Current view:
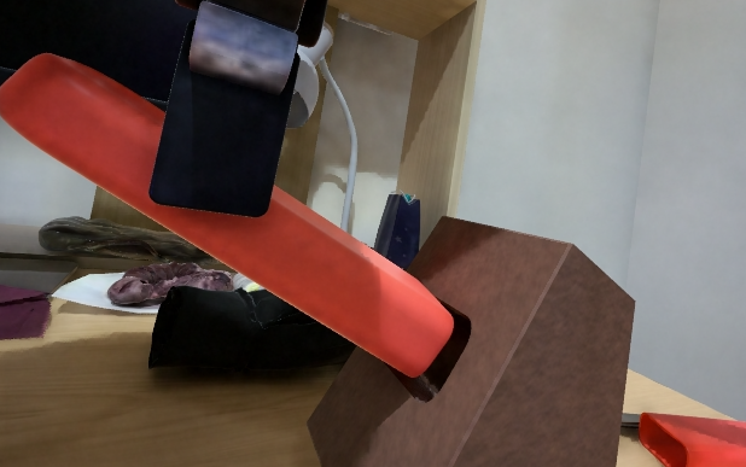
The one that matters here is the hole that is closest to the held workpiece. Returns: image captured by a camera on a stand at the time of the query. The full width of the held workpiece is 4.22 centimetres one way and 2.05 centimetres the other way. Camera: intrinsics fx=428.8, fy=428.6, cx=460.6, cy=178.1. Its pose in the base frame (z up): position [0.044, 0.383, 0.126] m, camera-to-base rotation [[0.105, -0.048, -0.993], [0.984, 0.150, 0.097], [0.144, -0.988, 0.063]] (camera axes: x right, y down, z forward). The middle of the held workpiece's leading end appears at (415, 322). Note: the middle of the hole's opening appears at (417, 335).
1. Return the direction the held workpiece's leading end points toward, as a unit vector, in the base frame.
[-0.35, 0.81, -0.47]
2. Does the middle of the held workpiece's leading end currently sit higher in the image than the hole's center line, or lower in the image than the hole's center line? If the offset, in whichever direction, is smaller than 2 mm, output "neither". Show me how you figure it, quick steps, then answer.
Leading end at (415, 322), hole at (417, 335)
Gap along the axis ≈ 1.7 mm
Pushed straight in, it lands at (418, 325)
Its miss has a component of 9.6 px toward the top of the picture
Scale that way ≈ 3.33 px/mm
Offset = 9.6 / 3.33 = 2.9 mm
=> Higher
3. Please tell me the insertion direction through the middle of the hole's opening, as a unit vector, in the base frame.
[-0.36, 0.81, -0.47]
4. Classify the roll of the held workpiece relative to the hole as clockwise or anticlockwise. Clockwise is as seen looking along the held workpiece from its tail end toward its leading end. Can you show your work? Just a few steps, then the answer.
Across its leading end, its midline runs from (395, 350) to (434, 296)
Matched to the hole, that would run from (396, 352) to (432, 295)
So it's rolled about 8° clockwise
=> Clockwise
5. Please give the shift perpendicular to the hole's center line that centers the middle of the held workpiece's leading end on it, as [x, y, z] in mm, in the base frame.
[3.0, 0.0, -2.4]
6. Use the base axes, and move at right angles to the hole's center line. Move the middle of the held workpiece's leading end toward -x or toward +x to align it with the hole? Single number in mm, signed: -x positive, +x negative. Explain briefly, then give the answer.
Move toward the bottom of the picture ≈ 2.9 mm, along [0.24, -0.40, -0.88]
Move away from the viewer ≈ -2.6 mm, along [-0.90, -0.43, -0.05]
x: 2.9 × 0.24 + -2.6 × -0.9 = 3.0 mm
=> -3.0
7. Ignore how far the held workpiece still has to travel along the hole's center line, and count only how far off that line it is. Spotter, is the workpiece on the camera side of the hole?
No
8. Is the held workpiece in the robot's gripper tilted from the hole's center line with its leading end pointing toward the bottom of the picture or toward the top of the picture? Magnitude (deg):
Down, 1 deg
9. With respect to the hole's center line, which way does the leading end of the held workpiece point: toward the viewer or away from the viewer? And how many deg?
Toward, 1 deg
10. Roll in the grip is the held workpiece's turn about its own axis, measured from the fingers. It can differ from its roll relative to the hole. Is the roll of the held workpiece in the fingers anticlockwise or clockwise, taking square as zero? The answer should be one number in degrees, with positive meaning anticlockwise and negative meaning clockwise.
-6
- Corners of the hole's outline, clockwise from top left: (410, 282), (479, 322), (427, 413), (369, 345)
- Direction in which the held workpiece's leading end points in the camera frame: [0.69, 0.60, 0.40]
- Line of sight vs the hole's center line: 58 deg
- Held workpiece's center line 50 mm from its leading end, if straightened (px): (280, 238)
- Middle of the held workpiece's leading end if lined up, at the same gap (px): (413, 333)
